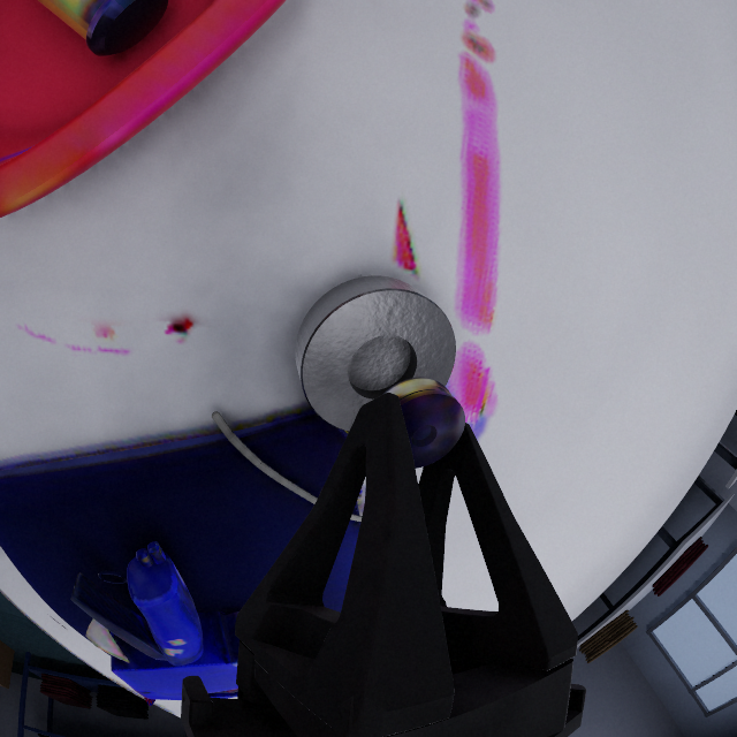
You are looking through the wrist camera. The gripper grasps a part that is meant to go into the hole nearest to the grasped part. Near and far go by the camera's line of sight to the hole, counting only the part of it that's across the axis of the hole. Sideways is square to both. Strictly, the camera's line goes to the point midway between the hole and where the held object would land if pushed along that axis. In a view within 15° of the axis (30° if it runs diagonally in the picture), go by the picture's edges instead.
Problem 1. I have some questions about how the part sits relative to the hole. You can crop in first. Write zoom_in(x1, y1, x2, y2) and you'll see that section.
zoom_in(280, 310, 460, 490)
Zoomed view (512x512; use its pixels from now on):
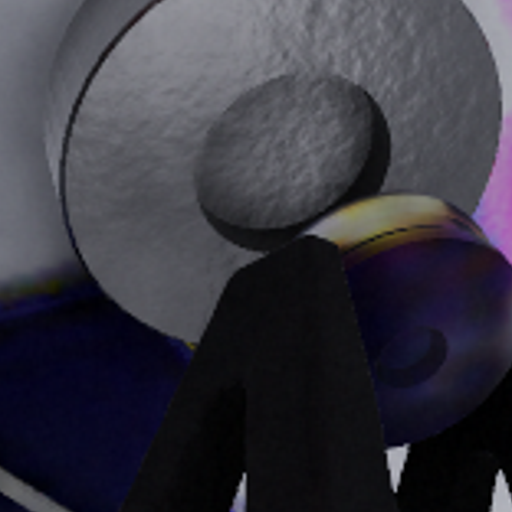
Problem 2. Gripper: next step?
Shift the part 0.8 mm right and 2.5 mm away from the camera. Then push it straight in.
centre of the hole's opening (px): (295, 166)
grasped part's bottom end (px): (373, 295)
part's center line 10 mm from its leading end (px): (407, 350)
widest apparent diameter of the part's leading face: 251 px
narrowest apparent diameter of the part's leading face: 185 px
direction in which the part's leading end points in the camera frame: [-0.26, -0.47, 0.84]
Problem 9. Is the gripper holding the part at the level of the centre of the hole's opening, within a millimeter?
no
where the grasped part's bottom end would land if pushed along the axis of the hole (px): (282, 157)
